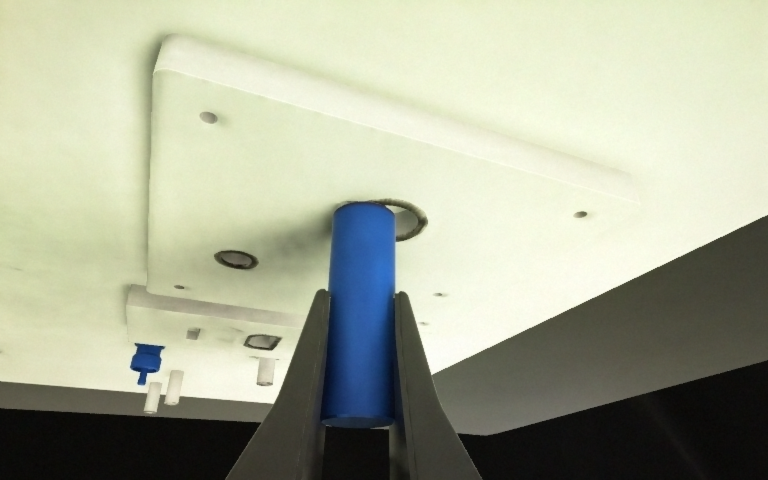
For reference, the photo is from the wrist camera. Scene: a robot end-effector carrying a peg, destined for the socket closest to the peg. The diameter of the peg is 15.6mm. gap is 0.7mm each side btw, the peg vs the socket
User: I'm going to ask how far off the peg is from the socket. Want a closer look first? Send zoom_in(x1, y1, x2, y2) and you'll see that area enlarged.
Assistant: zoom_in(190, 80, 580, 470)
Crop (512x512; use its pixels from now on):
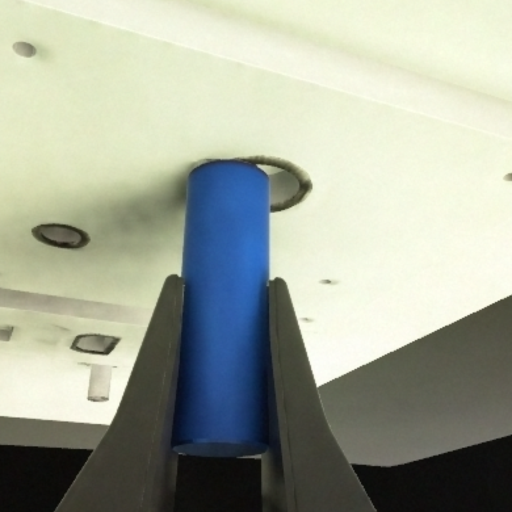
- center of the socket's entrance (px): (256, 187)
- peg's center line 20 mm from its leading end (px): (225, 276)
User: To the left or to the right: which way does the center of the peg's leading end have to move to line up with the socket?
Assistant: right
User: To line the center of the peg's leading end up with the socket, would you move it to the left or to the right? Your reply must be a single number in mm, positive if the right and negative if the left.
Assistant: 5
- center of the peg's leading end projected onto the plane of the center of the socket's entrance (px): (228, 176)
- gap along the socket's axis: 1 mm
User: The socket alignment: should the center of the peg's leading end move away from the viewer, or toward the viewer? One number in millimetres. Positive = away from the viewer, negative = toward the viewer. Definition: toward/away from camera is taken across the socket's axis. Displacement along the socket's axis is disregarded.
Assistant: 4
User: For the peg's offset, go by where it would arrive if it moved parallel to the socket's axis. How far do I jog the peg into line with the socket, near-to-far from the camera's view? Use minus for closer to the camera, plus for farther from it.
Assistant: +4 mm
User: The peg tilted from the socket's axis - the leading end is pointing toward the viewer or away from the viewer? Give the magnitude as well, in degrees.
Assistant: 0 deg
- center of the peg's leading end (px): (228, 179)
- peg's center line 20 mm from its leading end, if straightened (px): (226, 276)
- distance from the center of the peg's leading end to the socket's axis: 7 mm
